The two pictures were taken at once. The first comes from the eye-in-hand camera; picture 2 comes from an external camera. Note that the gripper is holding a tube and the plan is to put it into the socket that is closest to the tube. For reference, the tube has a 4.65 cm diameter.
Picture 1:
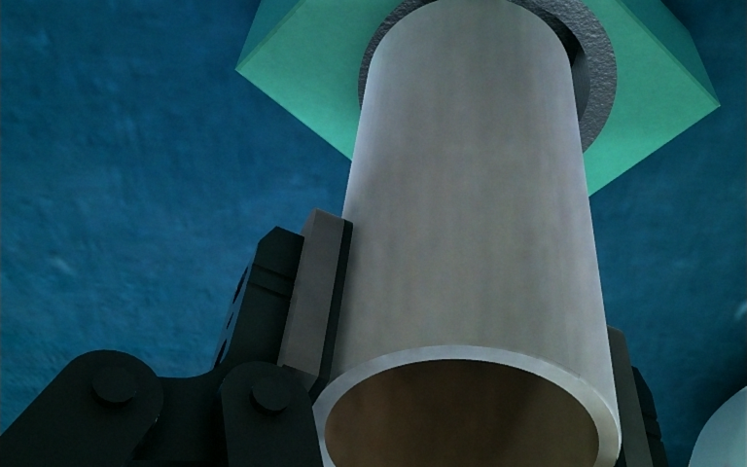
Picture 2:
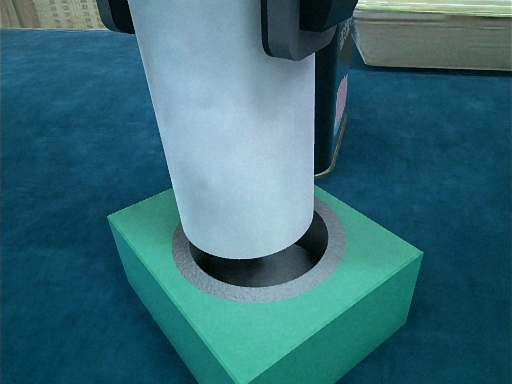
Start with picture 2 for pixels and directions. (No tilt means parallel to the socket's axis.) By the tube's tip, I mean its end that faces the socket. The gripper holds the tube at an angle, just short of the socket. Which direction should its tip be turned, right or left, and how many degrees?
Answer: Left, 2 degrees
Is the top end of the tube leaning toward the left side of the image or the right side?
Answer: Left side
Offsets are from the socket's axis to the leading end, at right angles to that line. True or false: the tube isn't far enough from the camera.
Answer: False
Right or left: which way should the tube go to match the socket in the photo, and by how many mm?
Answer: Right, 3 mm
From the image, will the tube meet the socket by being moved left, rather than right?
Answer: No
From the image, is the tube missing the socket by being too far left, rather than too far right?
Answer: Yes
